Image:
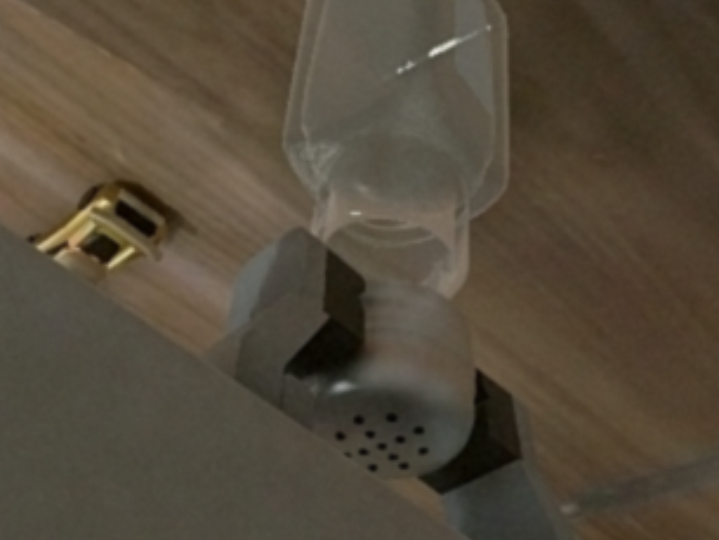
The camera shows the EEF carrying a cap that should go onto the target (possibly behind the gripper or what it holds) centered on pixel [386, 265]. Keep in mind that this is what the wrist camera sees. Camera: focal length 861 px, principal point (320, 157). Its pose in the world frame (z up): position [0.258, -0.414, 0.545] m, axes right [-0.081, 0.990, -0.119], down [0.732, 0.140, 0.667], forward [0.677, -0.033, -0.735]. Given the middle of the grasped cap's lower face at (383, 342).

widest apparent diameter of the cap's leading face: 176 px
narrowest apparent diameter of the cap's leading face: 119 px
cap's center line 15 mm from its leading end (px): (382, 408)
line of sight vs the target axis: 49 degrees
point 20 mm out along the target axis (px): (379, 356)
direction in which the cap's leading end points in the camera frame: [0.07, -0.60, 0.80]
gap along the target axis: 9.1 mm
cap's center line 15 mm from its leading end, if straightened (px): (377, 413)
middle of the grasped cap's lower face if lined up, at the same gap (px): (383, 304)
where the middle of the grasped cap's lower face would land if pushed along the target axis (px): (386, 303)

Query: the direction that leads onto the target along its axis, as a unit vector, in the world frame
[0.00, 0.00, -1.00]

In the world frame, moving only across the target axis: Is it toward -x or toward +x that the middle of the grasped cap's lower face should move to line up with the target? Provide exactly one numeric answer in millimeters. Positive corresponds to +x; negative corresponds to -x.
-10.9

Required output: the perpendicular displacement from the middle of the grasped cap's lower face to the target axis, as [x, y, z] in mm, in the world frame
[-10.9, -1.4, 0.0]

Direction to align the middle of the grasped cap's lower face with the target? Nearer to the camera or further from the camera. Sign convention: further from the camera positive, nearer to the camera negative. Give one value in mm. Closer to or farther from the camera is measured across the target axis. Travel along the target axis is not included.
-11.0

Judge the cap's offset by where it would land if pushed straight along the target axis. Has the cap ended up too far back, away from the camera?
Yes

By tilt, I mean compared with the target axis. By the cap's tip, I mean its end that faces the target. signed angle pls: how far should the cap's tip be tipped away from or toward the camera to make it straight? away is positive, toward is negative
-6°

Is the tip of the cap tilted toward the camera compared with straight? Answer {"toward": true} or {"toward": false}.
{"toward": false}

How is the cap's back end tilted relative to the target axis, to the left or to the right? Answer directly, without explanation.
right
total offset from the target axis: 11.0 mm
